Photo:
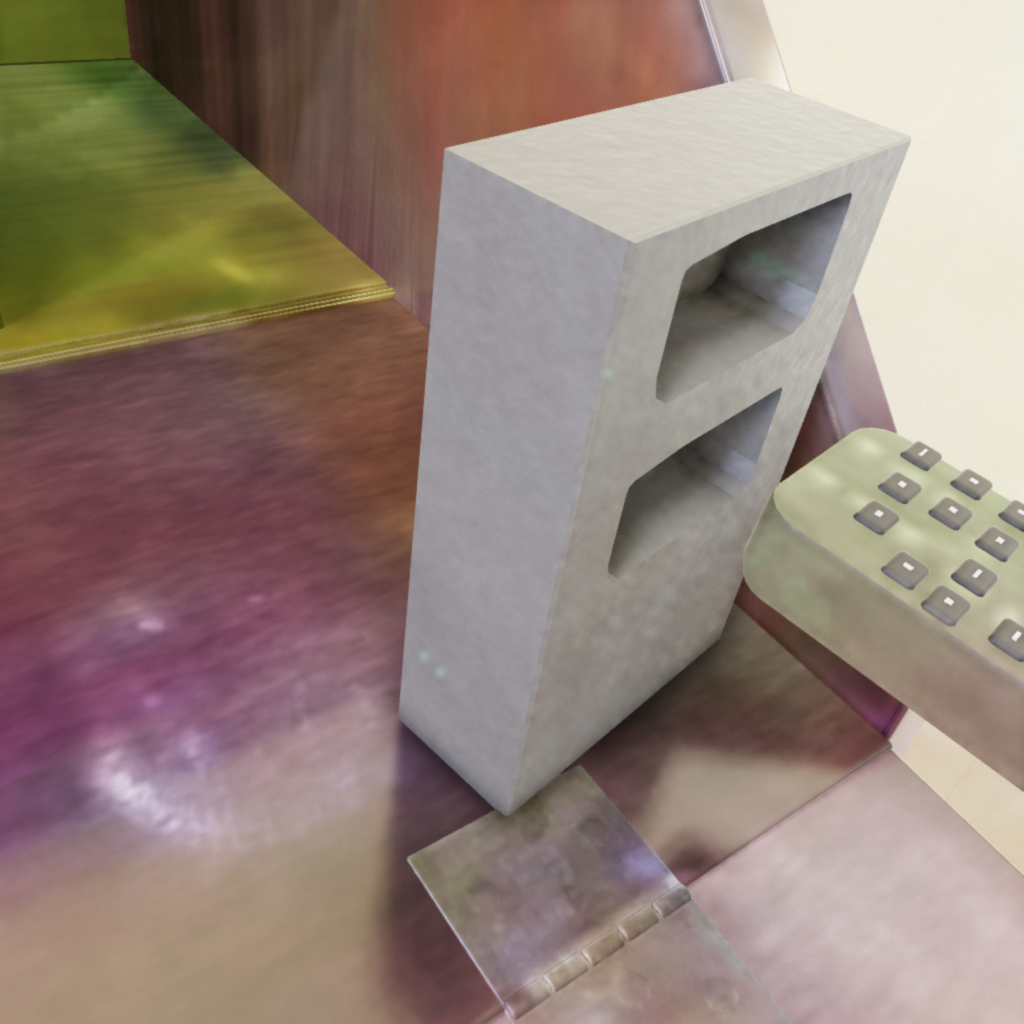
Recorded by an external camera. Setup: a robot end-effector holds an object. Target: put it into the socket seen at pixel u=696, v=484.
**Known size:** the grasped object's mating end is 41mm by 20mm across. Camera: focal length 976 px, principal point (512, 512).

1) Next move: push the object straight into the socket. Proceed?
No. Tilt the object's tail end 3° up in the image, pivoting on its leading end. Shift the object 8.1 mm down in the image and 11.9 mm toward the camera. Then push it straight in.

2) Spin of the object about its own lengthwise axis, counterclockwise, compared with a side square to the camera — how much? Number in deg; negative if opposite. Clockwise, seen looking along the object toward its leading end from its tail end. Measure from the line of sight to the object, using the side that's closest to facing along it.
36
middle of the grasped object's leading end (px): (798, 491)
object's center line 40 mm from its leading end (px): (1006, 629)
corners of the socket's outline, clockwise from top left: (630, 478), (784, 384), (747, 488), (601, 590)
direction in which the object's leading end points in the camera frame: [-0.70, -0.56, 0.44]

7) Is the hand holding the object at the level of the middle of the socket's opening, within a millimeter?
no
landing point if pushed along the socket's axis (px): (740, 457)
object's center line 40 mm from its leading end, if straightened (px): (1013, 619)
